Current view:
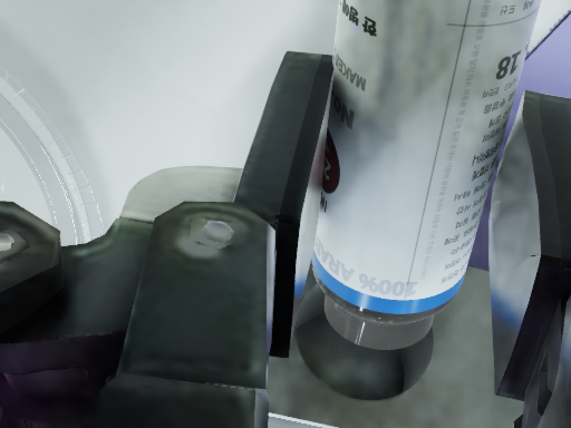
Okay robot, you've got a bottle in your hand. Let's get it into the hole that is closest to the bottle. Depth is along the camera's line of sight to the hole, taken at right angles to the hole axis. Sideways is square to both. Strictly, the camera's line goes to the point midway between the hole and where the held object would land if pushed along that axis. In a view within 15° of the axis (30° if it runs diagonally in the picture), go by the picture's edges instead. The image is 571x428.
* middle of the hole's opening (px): [365, 332]
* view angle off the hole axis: 26.6 deg
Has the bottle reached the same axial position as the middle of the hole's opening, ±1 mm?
no
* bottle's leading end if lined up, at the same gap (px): [378, 310]
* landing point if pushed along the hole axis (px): [365, 333]
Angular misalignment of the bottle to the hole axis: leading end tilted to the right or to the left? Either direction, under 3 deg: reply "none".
right
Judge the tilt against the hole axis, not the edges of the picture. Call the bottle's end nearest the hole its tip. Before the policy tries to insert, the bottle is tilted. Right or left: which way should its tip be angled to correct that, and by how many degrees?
Left, 14.1 degrees
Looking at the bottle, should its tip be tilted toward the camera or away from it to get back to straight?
away
